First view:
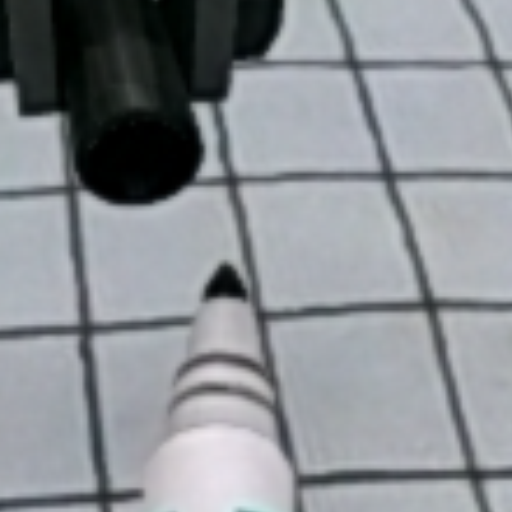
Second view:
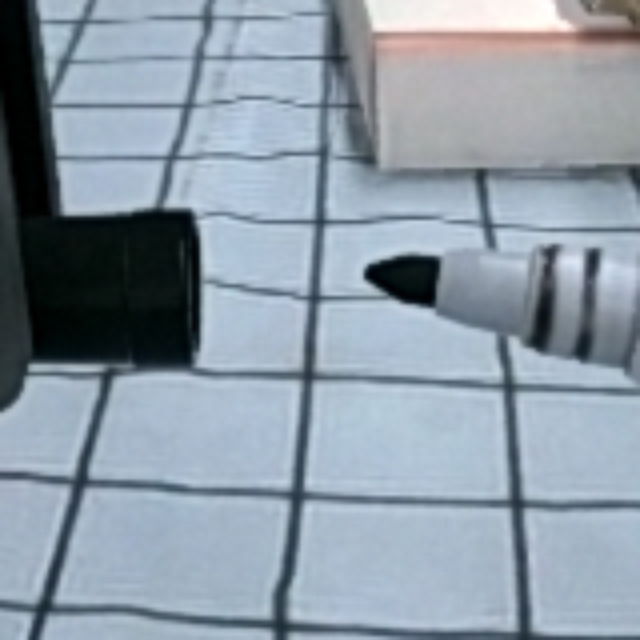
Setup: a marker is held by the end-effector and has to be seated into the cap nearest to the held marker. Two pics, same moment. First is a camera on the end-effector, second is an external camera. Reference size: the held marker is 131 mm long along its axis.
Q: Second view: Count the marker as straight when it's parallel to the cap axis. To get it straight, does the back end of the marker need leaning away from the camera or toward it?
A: Away from the camera

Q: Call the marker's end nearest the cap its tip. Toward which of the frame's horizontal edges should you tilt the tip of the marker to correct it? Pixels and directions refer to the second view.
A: Toward the bottom edge

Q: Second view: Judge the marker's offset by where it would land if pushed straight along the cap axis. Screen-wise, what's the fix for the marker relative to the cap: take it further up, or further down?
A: Take it further down on the screen.

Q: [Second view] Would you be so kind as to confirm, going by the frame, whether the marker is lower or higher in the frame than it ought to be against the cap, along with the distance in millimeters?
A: Higher, 1.5 mm

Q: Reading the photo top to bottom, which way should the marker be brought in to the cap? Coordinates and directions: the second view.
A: Toward the bottom

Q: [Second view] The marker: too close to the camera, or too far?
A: Too far

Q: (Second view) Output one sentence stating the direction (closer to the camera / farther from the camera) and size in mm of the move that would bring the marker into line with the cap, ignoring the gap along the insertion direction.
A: Move it 8.4 mm closer to the camera.

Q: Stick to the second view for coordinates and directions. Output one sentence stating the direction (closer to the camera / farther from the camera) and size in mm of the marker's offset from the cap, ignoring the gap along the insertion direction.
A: The marker is 8.4 mm farther from the camera.
